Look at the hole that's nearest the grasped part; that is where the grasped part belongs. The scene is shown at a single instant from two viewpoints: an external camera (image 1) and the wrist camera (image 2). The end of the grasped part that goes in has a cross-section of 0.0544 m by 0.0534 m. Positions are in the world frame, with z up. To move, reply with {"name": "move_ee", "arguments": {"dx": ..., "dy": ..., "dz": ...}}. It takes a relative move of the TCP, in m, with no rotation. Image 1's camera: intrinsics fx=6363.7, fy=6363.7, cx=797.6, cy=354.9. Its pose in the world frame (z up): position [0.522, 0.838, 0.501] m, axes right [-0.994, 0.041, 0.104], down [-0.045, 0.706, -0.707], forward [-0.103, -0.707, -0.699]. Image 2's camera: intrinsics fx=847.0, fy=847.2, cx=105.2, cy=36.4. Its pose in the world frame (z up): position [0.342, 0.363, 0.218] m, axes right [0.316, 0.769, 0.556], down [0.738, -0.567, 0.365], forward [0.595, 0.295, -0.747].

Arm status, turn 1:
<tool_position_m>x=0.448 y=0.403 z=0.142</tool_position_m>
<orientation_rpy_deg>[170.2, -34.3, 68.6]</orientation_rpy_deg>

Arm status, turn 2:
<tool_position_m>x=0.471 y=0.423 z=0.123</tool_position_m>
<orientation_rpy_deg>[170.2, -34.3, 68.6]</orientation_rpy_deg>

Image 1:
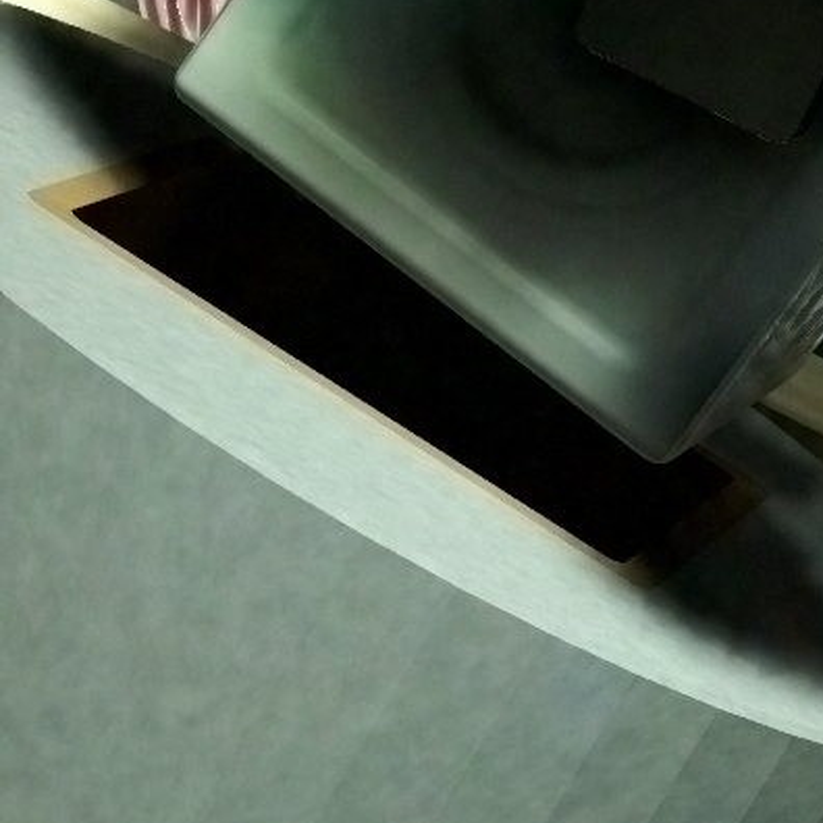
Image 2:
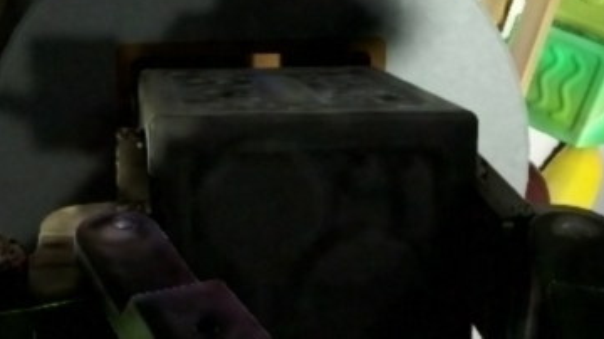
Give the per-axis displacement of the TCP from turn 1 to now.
x=0.023 y=0.020 z=-0.019
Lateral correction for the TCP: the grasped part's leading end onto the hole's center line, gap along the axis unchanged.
{"name": "move_ee", "arguments": {"dx": 0.000, "dy": 0.000, "dz": 0.000}}
